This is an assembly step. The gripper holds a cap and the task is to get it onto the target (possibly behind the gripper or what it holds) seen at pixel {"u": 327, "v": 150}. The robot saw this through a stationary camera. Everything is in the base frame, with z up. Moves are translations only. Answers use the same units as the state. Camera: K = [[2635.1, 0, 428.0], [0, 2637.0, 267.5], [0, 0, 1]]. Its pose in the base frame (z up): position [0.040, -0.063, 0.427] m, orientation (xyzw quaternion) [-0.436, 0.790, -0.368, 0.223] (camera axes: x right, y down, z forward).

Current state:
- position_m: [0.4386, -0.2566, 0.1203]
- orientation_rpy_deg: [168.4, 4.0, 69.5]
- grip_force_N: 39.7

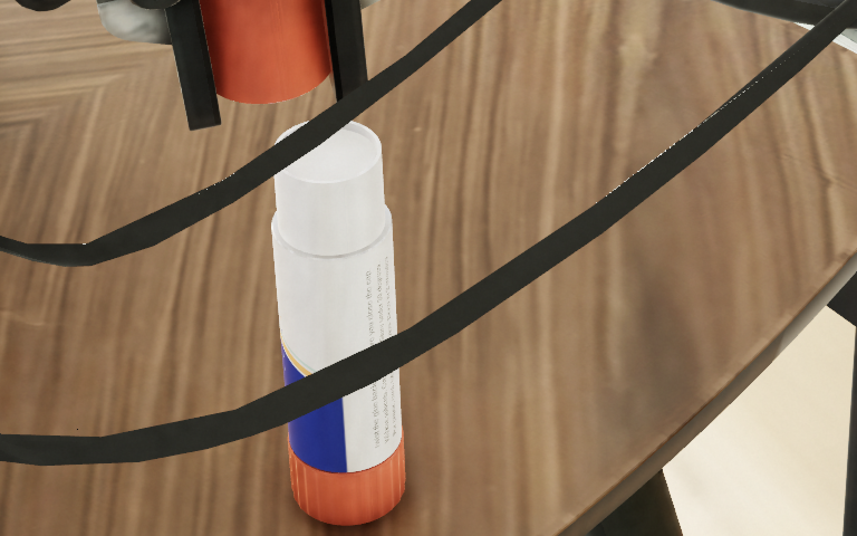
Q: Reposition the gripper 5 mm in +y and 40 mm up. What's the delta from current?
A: [0.0000, 0.0050, 0.0400]
